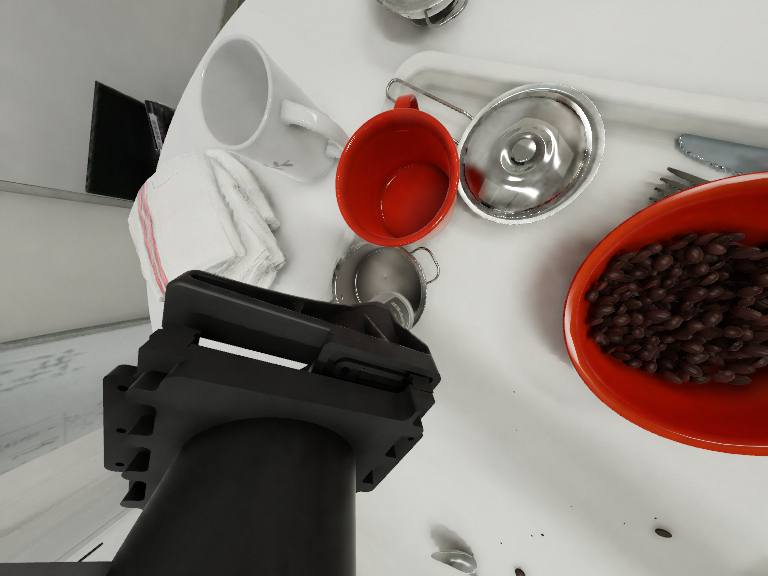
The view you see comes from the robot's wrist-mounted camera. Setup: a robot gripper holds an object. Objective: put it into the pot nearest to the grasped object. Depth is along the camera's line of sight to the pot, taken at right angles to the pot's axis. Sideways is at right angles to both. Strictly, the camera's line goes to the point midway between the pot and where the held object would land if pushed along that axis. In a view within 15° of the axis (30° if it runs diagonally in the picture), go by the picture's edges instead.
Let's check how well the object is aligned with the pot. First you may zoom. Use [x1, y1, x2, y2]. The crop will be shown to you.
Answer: [300, 210, 520, 430]
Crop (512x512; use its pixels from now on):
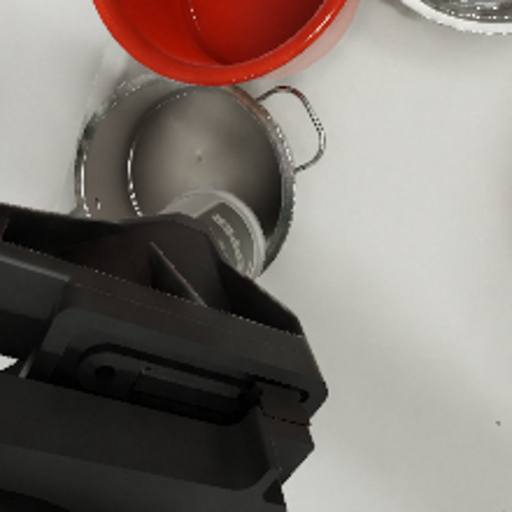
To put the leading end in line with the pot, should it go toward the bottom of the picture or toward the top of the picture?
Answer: Up
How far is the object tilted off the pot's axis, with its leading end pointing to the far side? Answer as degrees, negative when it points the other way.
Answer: -6
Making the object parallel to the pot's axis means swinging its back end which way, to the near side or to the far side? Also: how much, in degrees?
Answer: Near side, 6 degrees
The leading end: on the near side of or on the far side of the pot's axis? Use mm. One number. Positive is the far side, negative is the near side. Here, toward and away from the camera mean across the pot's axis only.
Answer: -3.6
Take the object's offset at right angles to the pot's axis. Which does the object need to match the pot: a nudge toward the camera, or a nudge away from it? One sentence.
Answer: It needs a nudge away from the camera.
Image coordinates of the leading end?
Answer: (211, 242)
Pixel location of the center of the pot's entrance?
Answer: (176, 189)
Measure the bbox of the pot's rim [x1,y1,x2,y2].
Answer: [82, 79, 284, 293]
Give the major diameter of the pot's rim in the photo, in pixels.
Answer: 218 px
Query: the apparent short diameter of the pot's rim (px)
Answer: 199 px
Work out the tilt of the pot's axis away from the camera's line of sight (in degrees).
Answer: 24 degrees
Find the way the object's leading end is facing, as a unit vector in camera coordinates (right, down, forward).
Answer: [0.42, -0.18, 0.89]
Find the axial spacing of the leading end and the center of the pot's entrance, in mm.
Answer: 4.9 mm
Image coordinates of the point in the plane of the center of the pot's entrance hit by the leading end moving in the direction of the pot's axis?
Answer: (214, 239)
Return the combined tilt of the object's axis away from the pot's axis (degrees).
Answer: 6 degrees
